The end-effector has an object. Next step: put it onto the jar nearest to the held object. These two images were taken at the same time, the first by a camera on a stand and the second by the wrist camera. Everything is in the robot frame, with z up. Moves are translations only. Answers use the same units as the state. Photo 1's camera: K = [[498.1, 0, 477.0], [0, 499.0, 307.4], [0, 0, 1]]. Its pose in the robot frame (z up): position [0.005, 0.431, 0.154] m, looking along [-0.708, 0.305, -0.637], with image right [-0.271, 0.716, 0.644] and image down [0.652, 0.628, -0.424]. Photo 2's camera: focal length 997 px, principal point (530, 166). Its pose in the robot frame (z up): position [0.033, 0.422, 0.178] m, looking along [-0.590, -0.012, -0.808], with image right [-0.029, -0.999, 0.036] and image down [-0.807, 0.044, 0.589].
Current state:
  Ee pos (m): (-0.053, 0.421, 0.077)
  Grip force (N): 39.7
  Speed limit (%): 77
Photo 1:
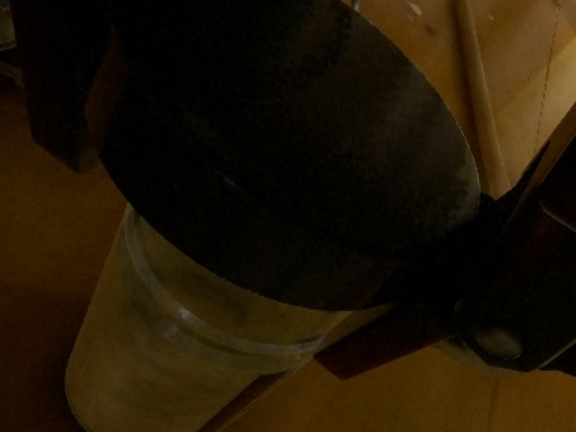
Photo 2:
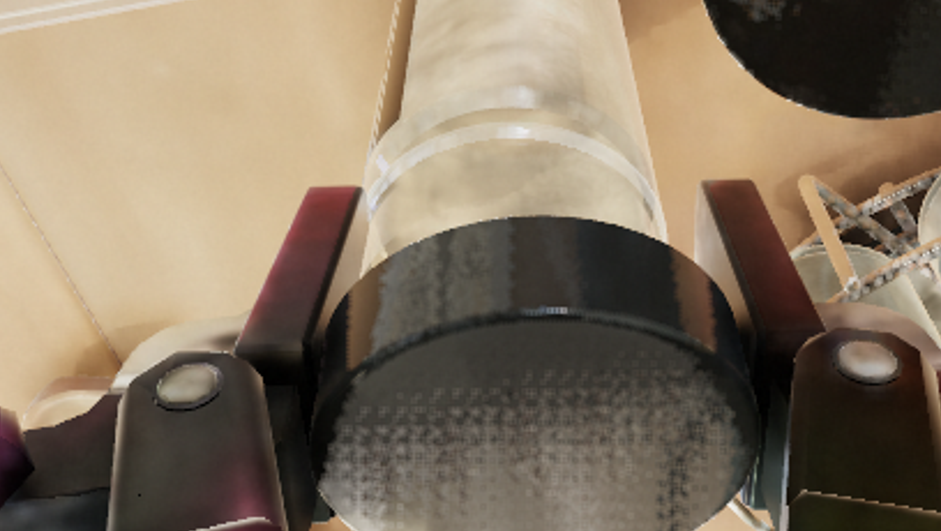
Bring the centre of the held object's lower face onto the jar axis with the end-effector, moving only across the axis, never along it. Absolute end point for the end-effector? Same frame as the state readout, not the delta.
(-0.062, 0.423, 0.077)

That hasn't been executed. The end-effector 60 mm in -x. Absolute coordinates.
(-0.113, 0.421, 0.077)
